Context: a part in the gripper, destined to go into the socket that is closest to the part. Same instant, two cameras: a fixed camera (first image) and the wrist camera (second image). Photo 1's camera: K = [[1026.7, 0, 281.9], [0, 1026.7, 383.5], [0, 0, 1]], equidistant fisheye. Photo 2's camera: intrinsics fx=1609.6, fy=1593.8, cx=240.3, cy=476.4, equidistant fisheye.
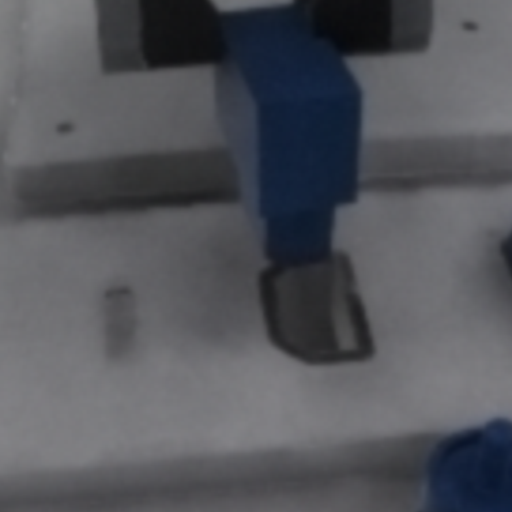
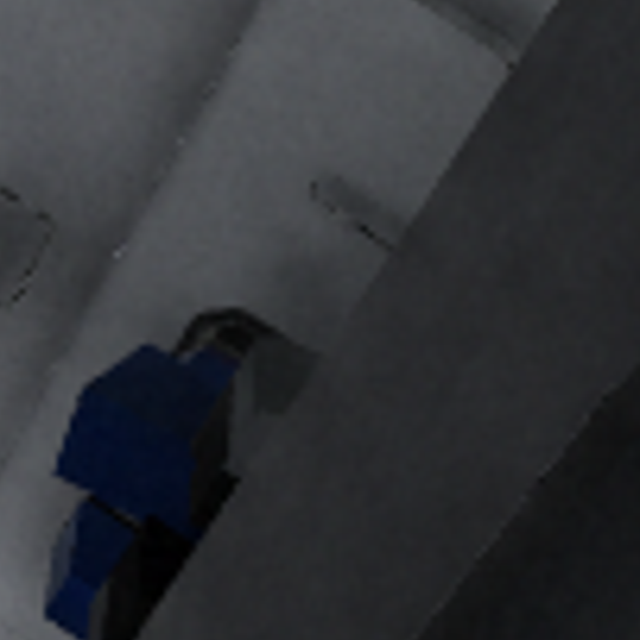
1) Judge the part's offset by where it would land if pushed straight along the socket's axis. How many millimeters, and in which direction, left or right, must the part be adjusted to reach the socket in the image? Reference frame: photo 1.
4.8 mm, right
